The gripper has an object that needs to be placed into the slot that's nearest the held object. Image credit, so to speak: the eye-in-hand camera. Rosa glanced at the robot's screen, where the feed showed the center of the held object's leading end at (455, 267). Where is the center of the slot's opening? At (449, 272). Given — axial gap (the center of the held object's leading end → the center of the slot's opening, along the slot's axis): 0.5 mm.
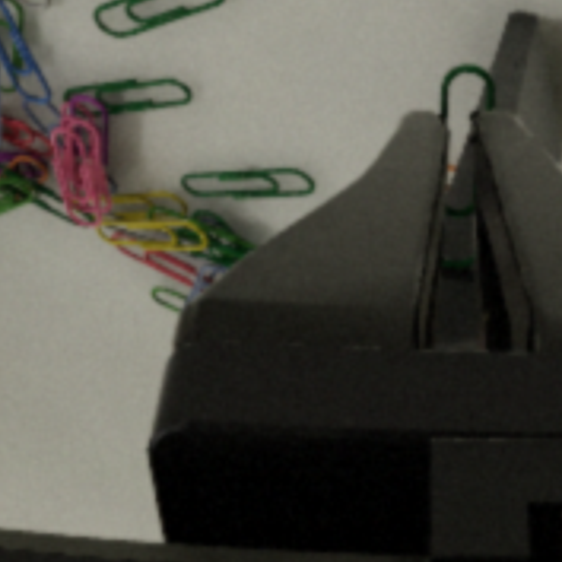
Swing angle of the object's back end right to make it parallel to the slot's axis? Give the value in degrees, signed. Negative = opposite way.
-16
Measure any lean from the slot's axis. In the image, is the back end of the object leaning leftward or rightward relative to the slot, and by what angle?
Rightward, 16°
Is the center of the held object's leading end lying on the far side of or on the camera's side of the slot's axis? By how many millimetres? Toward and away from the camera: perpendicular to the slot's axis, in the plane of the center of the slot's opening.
0.2 mm to the far side
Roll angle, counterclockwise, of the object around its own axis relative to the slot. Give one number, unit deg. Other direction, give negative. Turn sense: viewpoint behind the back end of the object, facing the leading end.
+14
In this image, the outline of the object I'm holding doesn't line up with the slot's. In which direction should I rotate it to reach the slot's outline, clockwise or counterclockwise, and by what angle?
Clockwise, 14°.
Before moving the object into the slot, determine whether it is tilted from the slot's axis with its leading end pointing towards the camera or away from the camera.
Towards
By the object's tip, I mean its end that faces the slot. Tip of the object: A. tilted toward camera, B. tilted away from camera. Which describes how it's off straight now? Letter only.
A
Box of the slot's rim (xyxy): [415, 262, 483, 282]
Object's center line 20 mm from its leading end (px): (461, 141)
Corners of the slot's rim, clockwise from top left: (419, 262), (483, 269), (480, 282), (415, 275)
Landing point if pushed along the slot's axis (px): (456, 269)
